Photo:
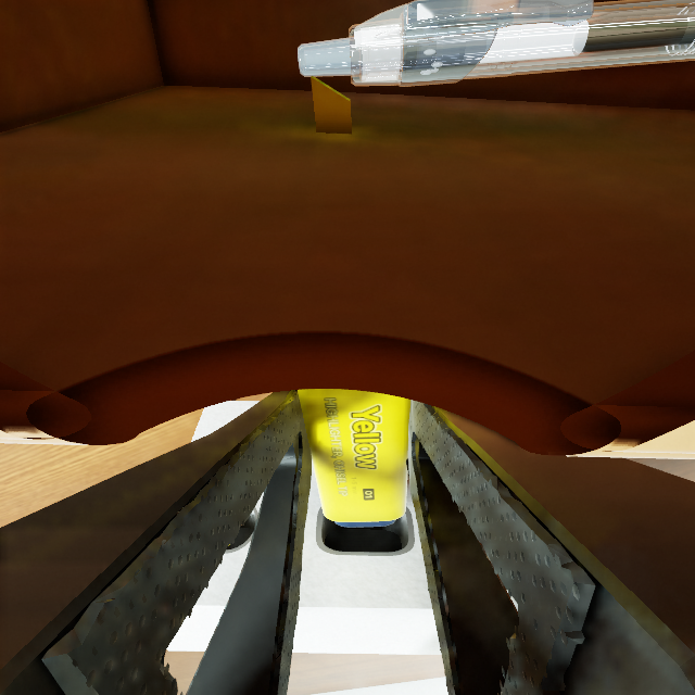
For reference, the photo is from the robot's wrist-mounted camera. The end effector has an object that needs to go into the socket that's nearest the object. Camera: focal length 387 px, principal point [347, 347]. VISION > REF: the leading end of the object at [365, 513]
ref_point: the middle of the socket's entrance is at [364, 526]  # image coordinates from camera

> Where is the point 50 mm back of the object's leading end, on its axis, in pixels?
[355, 397]
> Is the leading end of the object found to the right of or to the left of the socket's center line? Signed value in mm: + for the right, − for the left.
-0.2
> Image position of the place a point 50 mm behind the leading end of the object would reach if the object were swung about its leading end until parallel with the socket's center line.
[372, 398]
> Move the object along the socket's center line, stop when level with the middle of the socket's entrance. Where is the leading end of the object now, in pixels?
[364, 516]
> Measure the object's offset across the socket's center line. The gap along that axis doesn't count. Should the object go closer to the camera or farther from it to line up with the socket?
Closer
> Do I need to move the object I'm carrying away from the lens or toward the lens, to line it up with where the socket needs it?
I need to move it toward the lens.
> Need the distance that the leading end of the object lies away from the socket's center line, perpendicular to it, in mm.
3.1 mm
